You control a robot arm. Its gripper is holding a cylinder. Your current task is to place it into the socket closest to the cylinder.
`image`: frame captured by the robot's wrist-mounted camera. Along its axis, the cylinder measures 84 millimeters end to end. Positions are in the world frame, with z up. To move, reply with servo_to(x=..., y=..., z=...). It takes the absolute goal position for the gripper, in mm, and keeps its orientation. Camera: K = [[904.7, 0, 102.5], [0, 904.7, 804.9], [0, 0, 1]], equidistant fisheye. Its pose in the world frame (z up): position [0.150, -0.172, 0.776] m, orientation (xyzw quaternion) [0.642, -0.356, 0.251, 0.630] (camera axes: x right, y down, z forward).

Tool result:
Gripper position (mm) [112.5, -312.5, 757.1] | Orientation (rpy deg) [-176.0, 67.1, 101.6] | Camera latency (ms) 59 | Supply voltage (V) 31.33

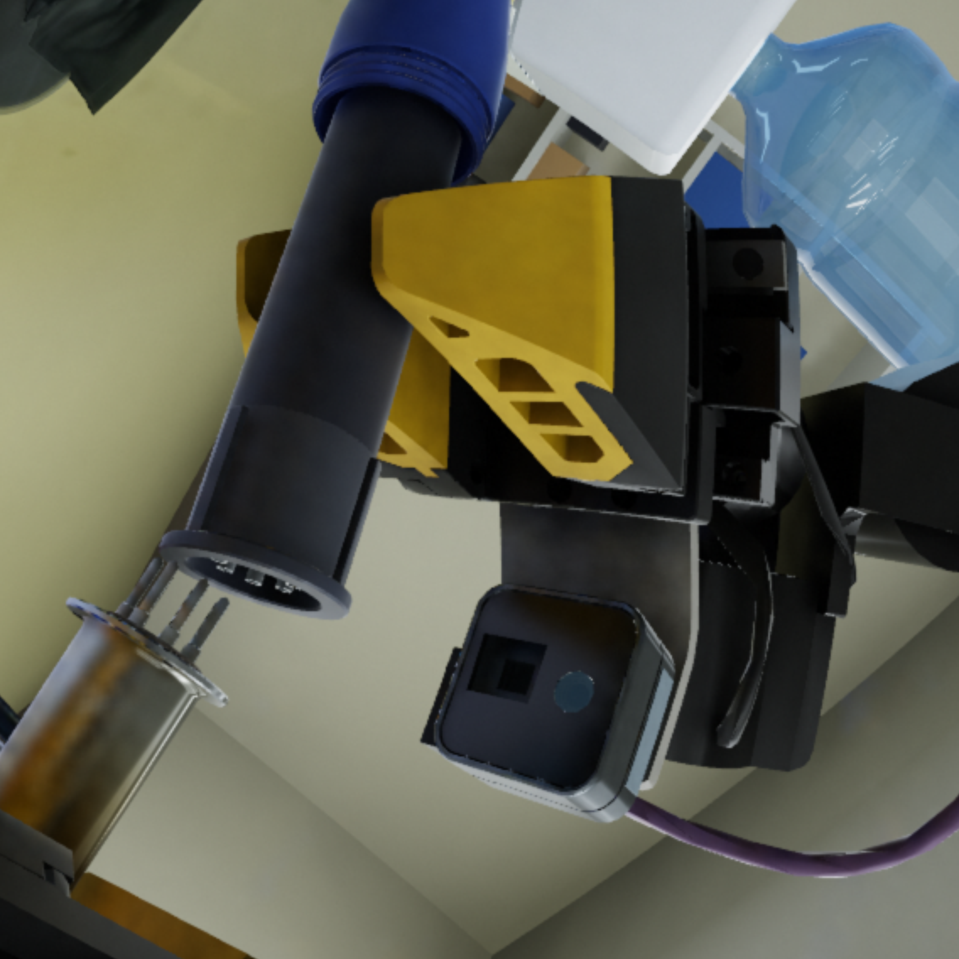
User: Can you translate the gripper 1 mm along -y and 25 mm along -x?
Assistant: servo_to(x=87.5, y=-313.5, z=757.1)

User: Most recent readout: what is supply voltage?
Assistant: 31.33 V
